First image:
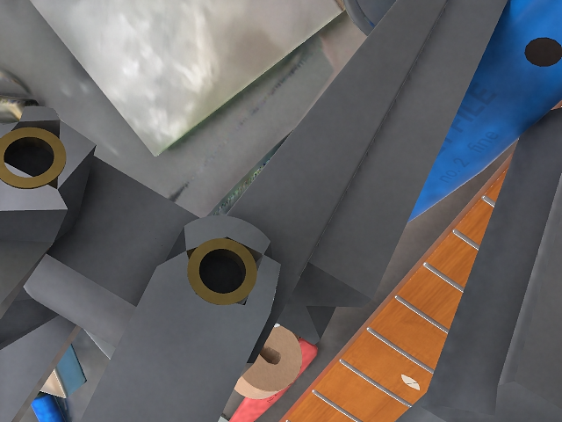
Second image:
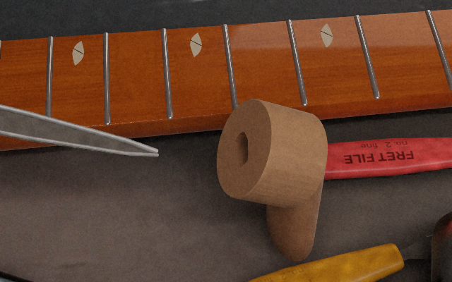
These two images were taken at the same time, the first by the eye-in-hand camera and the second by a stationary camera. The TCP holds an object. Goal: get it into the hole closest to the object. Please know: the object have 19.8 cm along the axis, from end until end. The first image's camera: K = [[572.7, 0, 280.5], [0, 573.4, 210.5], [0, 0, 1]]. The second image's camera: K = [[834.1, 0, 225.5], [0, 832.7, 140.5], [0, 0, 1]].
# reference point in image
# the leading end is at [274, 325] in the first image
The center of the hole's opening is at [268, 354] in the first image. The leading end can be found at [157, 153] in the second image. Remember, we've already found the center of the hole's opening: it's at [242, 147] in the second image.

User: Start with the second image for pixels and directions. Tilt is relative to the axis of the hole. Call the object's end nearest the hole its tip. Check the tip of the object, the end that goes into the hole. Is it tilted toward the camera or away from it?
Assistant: Away from it
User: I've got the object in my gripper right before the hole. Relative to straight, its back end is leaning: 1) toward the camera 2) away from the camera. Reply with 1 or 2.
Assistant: 1
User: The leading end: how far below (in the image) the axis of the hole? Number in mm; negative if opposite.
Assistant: 7.6
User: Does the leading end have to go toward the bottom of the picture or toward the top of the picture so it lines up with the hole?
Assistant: Up
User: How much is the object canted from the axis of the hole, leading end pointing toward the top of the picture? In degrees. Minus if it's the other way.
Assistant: 0
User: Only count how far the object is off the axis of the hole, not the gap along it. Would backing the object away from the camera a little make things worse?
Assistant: No
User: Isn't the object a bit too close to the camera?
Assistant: Yes
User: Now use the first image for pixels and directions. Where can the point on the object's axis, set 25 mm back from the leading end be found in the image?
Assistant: [288, 310]
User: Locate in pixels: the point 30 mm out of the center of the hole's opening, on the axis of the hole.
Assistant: [287, 339]
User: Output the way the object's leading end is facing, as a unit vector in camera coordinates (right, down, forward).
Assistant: [-0.23, 0.41, 0.88]
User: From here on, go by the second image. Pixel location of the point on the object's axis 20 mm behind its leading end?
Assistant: [100, 140]
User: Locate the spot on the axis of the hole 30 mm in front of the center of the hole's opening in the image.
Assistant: [163, 129]
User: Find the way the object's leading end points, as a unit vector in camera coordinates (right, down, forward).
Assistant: [0.81, 0.20, 0.56]
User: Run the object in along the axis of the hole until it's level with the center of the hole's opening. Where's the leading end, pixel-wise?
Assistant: [243, 171]
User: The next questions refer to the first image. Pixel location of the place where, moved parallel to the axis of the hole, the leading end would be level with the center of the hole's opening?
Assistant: [255, 342]
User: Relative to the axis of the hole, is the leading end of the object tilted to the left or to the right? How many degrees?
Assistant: 4° right
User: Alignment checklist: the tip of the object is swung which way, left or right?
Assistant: right
